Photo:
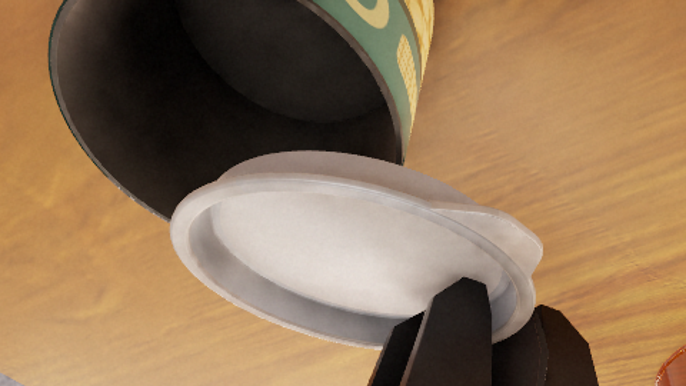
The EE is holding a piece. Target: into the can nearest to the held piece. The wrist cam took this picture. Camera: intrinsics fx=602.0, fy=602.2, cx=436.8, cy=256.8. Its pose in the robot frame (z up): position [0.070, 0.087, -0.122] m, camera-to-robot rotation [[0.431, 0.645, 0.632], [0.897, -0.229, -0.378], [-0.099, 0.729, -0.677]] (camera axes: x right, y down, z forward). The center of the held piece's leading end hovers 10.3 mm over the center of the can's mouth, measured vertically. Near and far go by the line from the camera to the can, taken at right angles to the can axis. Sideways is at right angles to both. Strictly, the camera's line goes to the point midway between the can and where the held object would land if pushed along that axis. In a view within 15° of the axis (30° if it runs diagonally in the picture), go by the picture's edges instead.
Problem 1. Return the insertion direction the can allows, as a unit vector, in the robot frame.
[0.00, 0.00, -1.00]
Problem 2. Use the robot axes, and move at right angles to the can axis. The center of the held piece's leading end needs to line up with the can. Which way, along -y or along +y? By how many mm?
15 mm -y
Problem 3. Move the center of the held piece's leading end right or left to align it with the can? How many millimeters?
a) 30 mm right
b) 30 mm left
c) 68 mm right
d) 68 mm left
b
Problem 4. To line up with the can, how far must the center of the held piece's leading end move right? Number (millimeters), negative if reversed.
-30
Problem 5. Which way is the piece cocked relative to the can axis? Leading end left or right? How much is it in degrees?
3° left
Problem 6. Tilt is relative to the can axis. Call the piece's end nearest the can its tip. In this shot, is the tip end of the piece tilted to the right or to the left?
It's tilted to the left.
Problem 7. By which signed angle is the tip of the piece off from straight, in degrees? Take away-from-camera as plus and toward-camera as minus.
-14°
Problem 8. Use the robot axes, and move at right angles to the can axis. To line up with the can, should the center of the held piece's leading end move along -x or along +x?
-x
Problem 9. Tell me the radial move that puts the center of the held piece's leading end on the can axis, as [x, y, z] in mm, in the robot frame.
[-26.5, -15.2, 0.0]
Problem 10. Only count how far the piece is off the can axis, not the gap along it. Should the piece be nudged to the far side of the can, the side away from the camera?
No
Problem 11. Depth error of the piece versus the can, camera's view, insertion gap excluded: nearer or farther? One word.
farther
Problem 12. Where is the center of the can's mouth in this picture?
(232, 134)
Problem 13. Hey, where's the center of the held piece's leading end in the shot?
(363, 248)
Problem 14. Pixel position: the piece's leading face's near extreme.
(419, 170)
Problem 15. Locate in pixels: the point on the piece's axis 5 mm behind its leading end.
(358, 271)
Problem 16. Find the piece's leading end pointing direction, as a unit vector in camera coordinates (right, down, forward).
[0.15, -0.87, 0.47]
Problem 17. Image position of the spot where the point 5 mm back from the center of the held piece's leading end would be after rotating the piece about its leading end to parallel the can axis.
(358, 267)
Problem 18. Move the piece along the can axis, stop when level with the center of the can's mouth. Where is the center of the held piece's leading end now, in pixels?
(372, 212)
